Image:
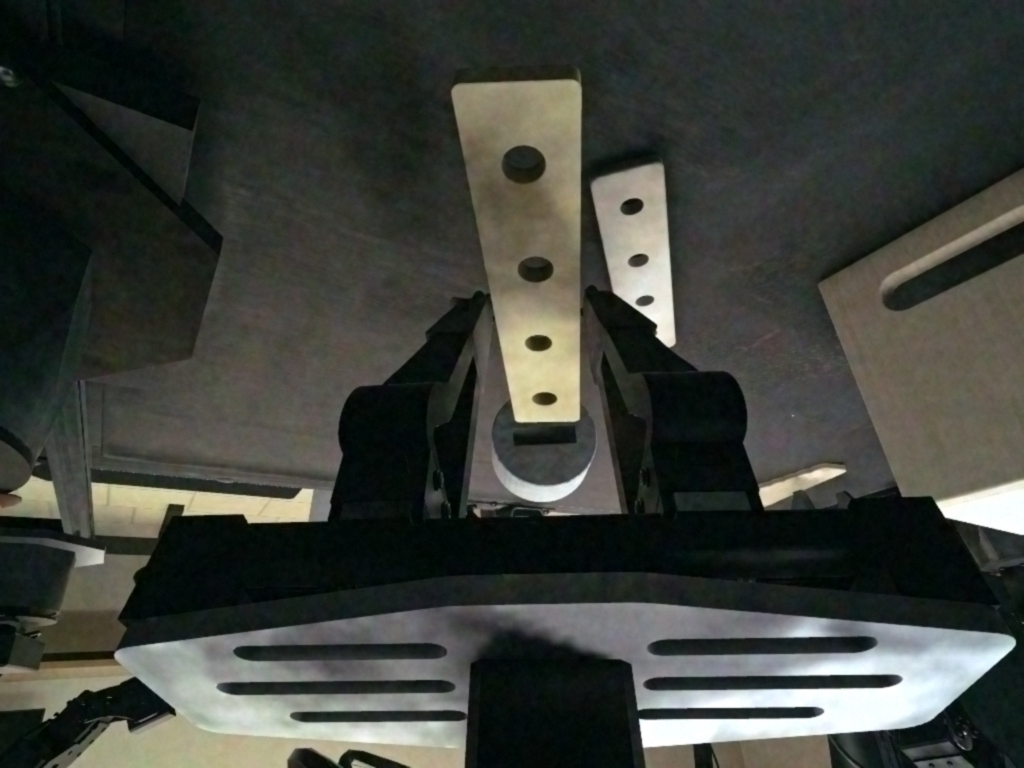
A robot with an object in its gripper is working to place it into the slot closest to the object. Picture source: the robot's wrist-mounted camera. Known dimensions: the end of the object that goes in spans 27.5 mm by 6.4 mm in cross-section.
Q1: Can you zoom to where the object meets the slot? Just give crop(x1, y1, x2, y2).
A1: crop(420, 240, 670, 490)
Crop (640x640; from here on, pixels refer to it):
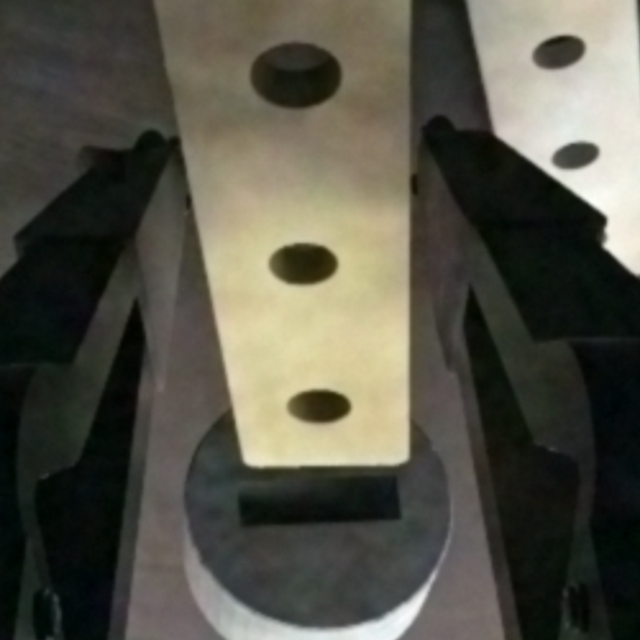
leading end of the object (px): [326, 450]
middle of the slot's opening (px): [319, 500]
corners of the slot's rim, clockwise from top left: [237, 481], [396, 475], [401, 519], [240, 526]
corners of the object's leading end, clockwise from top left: [247, 436], [405, 431], [407, 465], [247, 469]
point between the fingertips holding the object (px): [298, 165]
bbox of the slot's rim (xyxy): [237, 475, 401, 526]
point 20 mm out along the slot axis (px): [329, 456]
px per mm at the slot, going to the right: 5.4
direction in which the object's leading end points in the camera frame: [0.09, 0.55, 0.83]
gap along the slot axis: 31.0 mm
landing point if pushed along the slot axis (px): [311, 520]
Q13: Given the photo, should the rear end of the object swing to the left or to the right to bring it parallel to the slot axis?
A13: right
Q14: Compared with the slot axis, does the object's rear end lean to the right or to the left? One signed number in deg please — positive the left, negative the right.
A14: 8
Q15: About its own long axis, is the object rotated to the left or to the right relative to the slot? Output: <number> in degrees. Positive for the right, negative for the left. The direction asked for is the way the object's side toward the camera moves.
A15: -4
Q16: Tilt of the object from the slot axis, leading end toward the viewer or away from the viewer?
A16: toward
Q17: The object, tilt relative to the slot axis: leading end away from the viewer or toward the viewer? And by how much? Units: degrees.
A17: toward, 4 degrees
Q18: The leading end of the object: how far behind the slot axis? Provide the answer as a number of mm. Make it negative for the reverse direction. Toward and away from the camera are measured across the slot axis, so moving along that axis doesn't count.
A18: -4.2
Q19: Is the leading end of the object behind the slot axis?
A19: no
